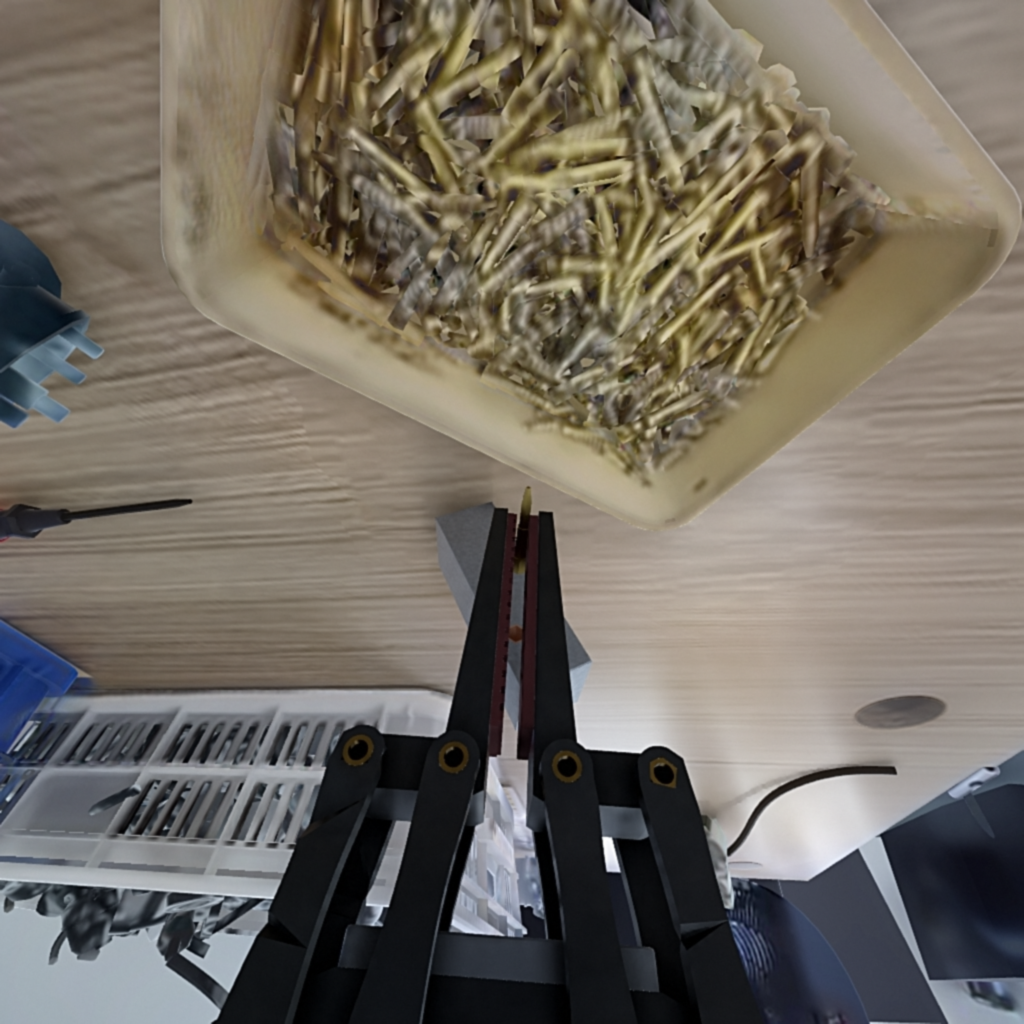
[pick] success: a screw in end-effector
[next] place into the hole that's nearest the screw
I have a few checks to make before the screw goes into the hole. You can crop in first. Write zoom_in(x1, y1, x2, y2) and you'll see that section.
zoom_in(390, 460, 620, 690)
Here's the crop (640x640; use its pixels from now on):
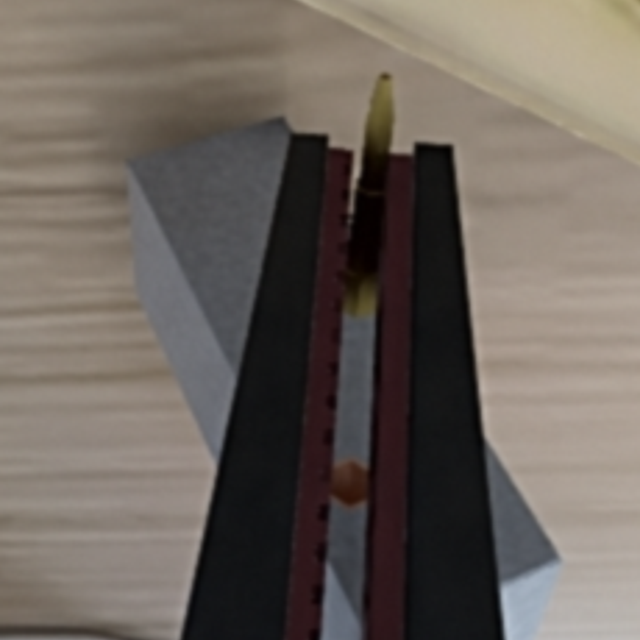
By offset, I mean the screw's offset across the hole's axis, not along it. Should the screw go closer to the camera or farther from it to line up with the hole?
Closer
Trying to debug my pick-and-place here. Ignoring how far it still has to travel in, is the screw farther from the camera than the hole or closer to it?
Farther
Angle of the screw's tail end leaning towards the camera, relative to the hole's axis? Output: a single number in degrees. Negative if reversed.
-16
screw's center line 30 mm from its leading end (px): [382, 99]
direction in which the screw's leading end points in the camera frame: [-0.09, 0.87, 0.49]
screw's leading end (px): [357, 303]
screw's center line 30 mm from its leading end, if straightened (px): [376, 140]
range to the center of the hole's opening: 19.6 cm
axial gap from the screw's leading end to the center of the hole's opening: 3.17 cm
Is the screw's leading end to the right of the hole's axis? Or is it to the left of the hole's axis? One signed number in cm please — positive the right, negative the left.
-0.21
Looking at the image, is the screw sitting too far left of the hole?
Yes
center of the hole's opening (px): [350, 483]
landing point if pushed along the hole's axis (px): [341, 437]
